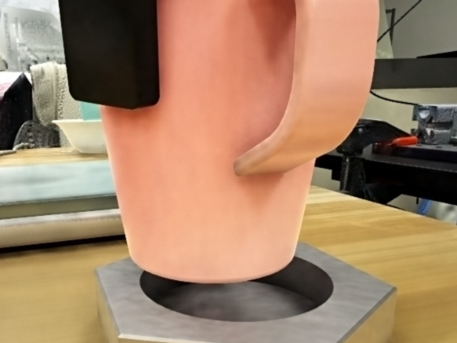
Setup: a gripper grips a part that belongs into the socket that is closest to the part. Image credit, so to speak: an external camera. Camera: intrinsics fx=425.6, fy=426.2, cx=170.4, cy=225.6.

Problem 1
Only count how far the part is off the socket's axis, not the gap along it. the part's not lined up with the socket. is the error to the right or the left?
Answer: to the left
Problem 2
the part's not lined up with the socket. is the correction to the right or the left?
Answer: to the right
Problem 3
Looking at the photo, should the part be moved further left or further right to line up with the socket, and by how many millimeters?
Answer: Further right, 6.7 mm
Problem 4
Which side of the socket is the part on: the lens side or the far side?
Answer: the far side
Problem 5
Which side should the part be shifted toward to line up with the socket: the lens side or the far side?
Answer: the lens side
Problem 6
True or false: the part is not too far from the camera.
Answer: False
